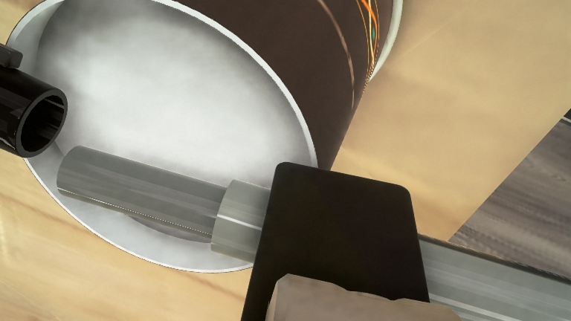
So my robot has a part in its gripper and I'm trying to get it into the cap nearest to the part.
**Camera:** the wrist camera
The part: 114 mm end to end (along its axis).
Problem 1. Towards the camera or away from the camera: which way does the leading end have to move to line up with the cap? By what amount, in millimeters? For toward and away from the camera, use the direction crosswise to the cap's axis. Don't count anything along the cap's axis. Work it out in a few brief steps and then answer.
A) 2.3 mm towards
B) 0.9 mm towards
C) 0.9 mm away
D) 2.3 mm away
Leading end at (74, 170), cap at (43, 123)
Gap along the axis ≈ 7.2 mm
Pushed straight in, it lands at (34, 153)
Its miss has a component of 7.2 px away from the camera
Scale that way ≈ 3.15 px/mm
Offset = 7.2 / 3.15 = 2.3 mm
=> A
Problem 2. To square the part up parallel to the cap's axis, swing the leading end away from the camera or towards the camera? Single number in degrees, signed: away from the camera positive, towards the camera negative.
-7
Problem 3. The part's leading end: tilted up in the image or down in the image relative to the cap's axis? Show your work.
Leading end at (74, 170)
50 mm back along its center line: (360, 254)
If it were straight, that would be at (341, 287)
The difference has a component of 37.5 px up in the image
At about 6.03 px/mm, that's 37.5 / 6.03 = 6.2 mm
Its tail end leans asin(6.2 / 50) = 7° that way, so its leading end points down in the image
=> down
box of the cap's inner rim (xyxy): [20, 95, 63, 152]
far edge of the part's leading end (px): (87, 174)
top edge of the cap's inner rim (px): (59, 96)
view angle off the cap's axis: 62°
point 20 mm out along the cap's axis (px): (155, 172)
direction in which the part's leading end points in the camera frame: [-0.96, -0.27, 0.06]
